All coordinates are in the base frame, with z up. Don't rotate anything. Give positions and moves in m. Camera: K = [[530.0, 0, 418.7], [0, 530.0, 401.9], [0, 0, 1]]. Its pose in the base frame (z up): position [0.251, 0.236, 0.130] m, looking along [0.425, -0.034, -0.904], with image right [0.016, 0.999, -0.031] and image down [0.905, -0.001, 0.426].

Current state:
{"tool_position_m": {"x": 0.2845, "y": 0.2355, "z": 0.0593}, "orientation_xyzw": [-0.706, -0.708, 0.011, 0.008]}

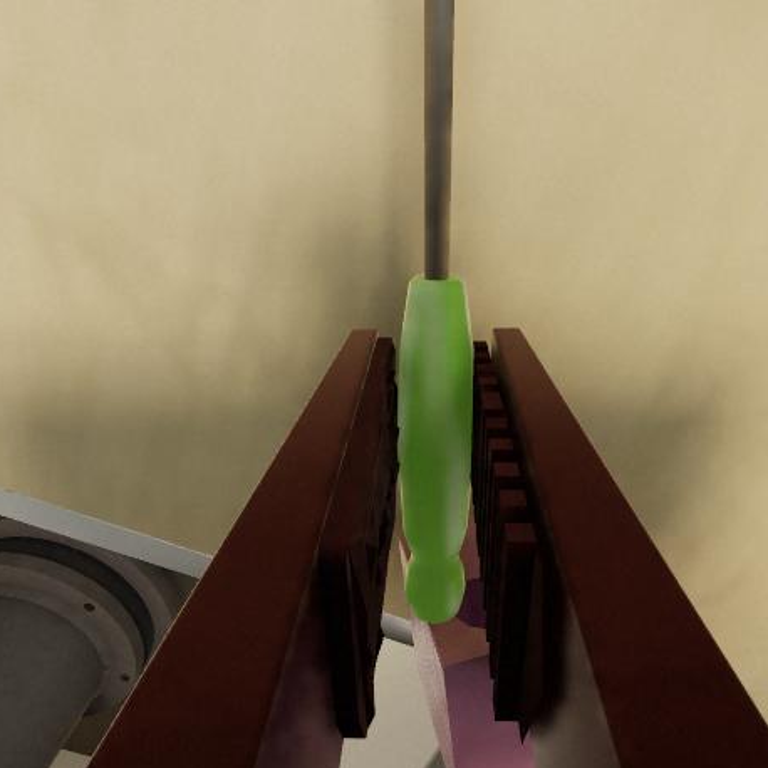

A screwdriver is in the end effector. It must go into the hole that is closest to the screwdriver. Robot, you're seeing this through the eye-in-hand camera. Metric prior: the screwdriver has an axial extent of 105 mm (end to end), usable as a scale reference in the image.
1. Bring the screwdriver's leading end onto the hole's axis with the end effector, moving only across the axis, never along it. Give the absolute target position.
{"x": 0.2837, "y": 0.2442, "z": 0.0521}
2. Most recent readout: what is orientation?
[-0.706, -0.708, 0.011, 0.008]
